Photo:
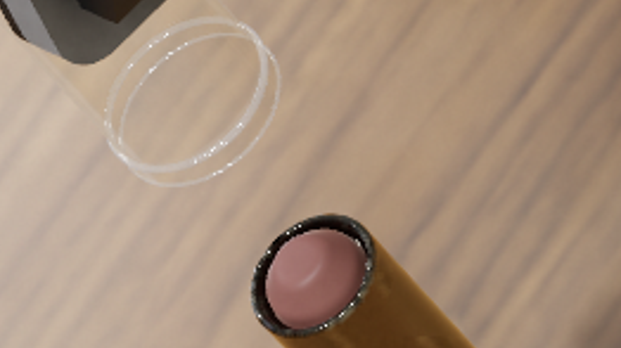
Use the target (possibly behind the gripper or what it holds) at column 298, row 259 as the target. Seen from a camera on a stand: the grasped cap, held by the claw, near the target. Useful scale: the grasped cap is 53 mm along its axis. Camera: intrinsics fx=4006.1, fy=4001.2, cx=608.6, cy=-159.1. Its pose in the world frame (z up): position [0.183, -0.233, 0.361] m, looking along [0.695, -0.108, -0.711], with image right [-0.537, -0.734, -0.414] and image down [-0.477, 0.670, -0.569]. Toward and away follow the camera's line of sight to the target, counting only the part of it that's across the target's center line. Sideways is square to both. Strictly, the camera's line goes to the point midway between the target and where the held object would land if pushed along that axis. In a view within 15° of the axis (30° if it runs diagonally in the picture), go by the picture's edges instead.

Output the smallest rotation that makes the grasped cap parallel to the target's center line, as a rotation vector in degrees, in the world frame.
[-1, 0, 0]
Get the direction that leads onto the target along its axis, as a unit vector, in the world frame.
[0.00, 0.00, -1.00]
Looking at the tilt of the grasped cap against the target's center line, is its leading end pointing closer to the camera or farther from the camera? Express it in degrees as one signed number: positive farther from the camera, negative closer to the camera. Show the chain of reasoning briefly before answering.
If it were straight, the grasped cap would be seen about 45° from end-on
It's seen about 46° from end-on
Its rear end leans 46 - 45 = 1° farther from the camera, so its leading end points closer to the camera
So: -1
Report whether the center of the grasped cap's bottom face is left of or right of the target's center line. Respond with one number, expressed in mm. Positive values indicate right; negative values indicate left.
+3.2
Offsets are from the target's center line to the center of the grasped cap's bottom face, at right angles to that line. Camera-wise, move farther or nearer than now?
Farther
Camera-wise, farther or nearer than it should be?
Nearer
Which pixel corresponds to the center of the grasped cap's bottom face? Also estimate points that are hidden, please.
[200, 109]
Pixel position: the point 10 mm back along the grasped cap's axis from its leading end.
[151, 54]
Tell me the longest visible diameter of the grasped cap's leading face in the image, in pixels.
183 px
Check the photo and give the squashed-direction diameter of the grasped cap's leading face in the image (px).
126 px
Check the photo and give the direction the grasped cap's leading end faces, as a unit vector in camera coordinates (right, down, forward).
[0.41, 0.58, 0.70]
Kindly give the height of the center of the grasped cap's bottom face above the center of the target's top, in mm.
32.1 mm
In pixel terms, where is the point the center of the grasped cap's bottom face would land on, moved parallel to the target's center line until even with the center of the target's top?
[349, 269]
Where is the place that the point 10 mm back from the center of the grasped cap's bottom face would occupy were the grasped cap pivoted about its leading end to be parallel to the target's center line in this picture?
[150, 56]
